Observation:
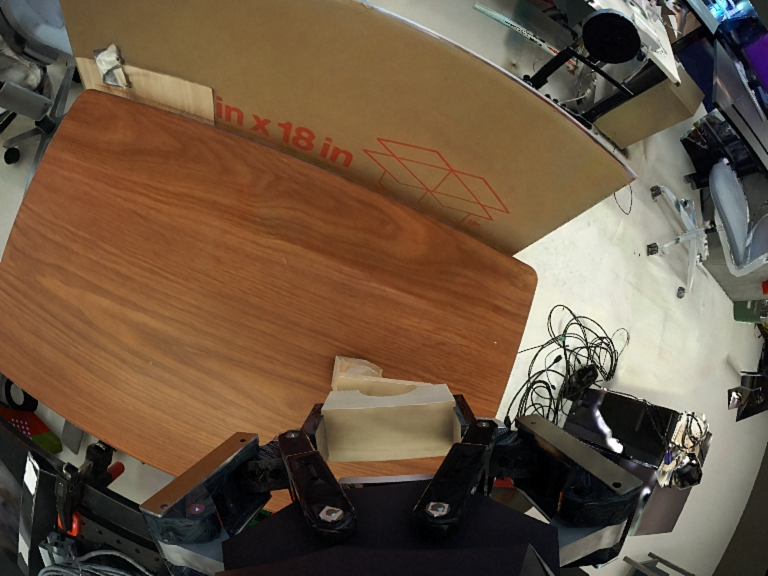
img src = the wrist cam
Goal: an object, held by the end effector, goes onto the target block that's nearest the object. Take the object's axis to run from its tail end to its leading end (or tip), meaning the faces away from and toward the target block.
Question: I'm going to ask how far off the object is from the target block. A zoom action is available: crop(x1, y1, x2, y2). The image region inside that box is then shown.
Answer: crop(300, 300, 510, 510)
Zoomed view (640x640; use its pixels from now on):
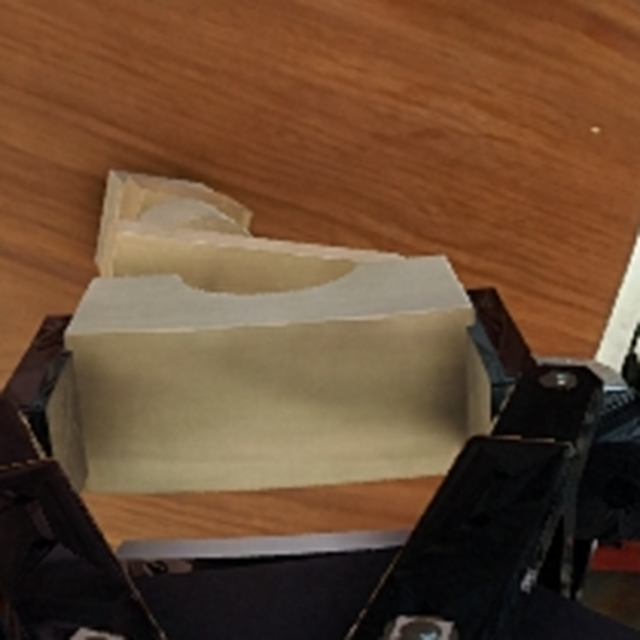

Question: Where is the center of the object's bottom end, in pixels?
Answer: (273, 343)

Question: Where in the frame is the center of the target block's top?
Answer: (265, 325)

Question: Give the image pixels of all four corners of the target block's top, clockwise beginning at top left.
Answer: (116, 229), (427, 265), (401, 407), (92, 382)

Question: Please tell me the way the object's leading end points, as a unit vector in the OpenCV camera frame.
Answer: [0.01, -0.02, 1.00]

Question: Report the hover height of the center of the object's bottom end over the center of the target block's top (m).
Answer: 0.012 m

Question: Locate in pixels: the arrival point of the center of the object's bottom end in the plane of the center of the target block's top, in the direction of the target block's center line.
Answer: (257, 326)

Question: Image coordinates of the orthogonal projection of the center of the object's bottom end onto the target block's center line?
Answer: (283, 342)

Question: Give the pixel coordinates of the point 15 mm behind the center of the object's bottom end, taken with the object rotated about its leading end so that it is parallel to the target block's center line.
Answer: (298, 367)

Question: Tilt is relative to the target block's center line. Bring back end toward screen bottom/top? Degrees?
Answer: Toward screen top, 5°

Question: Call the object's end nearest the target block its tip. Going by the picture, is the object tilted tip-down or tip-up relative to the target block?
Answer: tip-up

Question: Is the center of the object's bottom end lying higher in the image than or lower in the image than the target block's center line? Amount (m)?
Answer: 0.000 m

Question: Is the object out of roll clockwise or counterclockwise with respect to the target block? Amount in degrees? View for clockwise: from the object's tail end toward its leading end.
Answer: counterclockwise, 14°

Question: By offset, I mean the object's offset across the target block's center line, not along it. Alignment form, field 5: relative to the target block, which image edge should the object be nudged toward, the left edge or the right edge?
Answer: Right edge

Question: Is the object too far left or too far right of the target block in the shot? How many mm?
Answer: Left, 2 mm

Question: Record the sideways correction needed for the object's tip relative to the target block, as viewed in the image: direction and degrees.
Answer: Left, 15°

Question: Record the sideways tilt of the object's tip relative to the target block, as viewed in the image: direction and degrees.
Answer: Right, 15°
